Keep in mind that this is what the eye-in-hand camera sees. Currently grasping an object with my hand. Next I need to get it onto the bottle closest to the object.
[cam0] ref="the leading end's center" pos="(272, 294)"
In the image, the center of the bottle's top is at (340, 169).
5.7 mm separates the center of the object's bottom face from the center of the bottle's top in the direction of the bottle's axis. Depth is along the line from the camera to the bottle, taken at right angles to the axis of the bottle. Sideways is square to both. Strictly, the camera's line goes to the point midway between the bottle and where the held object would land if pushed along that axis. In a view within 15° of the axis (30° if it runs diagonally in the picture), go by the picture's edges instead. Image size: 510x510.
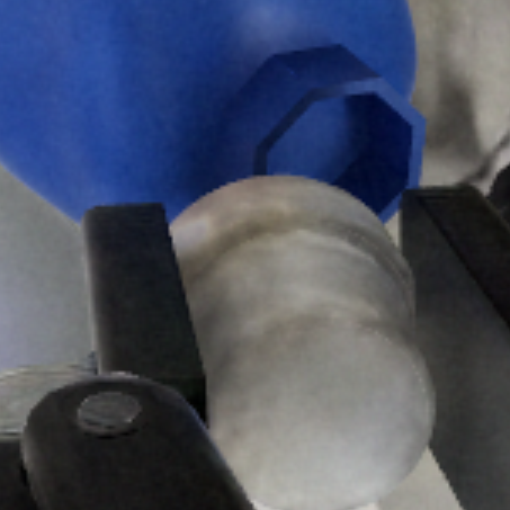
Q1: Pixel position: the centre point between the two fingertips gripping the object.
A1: (280, 293)
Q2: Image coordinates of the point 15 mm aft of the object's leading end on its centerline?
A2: (301, 368)
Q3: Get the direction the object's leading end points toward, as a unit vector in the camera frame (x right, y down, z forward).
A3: [0.02, -0.25, 0.97]
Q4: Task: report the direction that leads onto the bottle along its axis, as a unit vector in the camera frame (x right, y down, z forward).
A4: [-0.30, -0.37, 0.88]
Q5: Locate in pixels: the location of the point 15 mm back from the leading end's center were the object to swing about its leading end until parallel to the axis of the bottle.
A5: (352, 384)
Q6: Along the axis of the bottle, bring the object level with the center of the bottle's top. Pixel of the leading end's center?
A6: (245, 263)
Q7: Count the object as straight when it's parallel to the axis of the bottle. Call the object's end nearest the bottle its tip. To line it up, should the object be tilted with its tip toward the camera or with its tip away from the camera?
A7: Tilt it 18° with its tip toward the camera.
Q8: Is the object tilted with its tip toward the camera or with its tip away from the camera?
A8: It's tilted 18° with its tip away from the camera.
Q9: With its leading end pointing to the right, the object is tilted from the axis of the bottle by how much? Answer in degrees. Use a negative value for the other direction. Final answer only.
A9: +8
